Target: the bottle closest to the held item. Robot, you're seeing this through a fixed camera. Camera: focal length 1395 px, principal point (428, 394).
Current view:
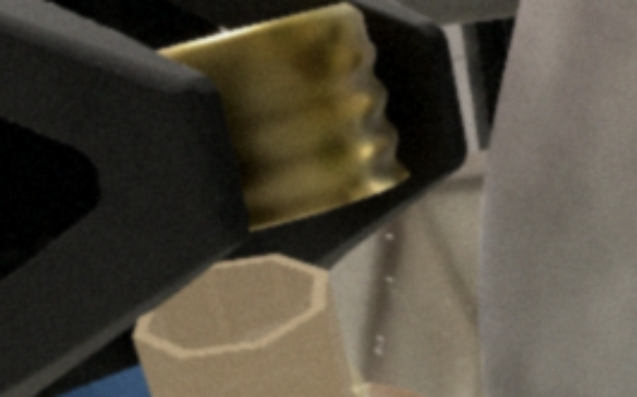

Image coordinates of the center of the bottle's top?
(232, 303)
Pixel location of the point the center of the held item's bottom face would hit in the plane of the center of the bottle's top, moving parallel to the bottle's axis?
(299, 265)
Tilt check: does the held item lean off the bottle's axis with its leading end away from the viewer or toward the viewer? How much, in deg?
17.6° toward
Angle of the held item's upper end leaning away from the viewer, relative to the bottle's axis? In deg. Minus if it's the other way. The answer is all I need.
17.6
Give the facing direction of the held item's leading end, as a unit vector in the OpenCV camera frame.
[0.24, 0.93, 0.26]
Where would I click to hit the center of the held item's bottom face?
(285, 205)
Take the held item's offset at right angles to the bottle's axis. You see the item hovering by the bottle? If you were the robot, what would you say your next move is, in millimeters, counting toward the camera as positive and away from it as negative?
+4.9 mm
